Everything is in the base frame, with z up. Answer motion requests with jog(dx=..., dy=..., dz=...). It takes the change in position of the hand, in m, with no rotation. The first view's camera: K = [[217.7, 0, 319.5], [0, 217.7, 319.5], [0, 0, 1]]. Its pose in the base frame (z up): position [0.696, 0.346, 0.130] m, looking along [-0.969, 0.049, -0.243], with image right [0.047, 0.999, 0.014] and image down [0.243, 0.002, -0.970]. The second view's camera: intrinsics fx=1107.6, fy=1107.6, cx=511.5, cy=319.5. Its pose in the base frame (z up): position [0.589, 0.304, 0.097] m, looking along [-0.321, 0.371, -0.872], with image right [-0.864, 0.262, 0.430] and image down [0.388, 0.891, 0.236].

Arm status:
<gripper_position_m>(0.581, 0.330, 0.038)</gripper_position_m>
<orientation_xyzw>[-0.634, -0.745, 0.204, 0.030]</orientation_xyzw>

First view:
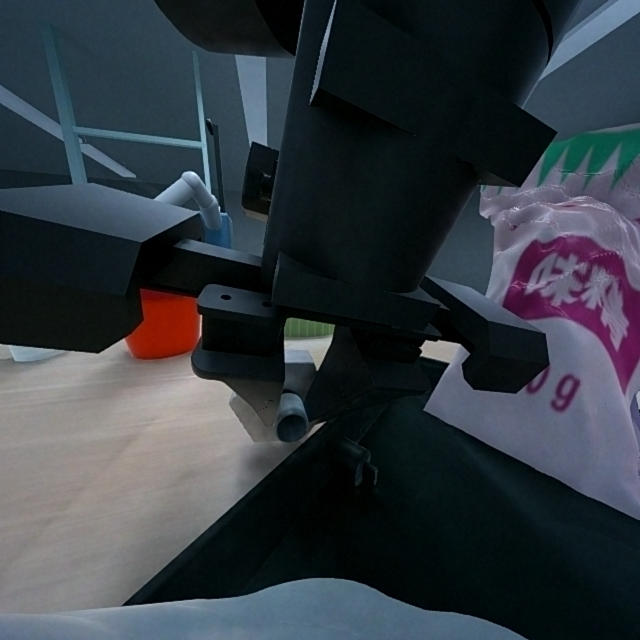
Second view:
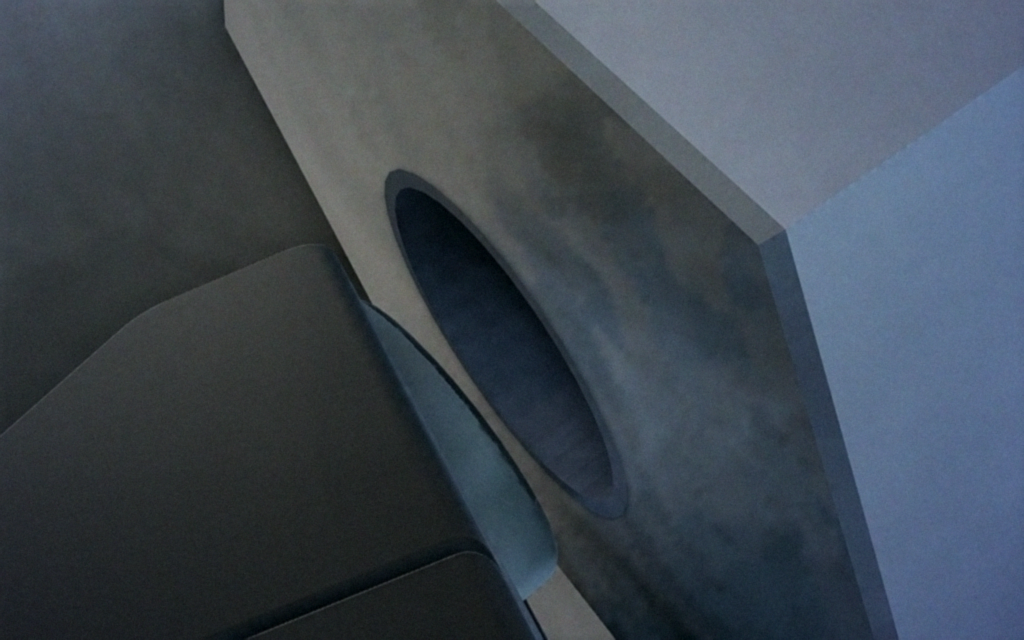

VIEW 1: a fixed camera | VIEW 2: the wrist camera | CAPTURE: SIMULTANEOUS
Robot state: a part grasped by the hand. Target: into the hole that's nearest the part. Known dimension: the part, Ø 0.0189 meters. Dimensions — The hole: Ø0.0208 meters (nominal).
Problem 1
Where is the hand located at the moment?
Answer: (0.581, 0.330, 0.038)
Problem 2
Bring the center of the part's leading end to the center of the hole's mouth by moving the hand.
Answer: jog(dx=-0.004, dy=-0.003, dz=-0.001)
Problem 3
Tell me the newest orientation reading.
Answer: [-0.634, -0.745, 0.204, 0.030]
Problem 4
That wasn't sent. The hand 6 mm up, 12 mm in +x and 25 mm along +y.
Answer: jog(dx=0.012, dy=0.025, dz=0.006)
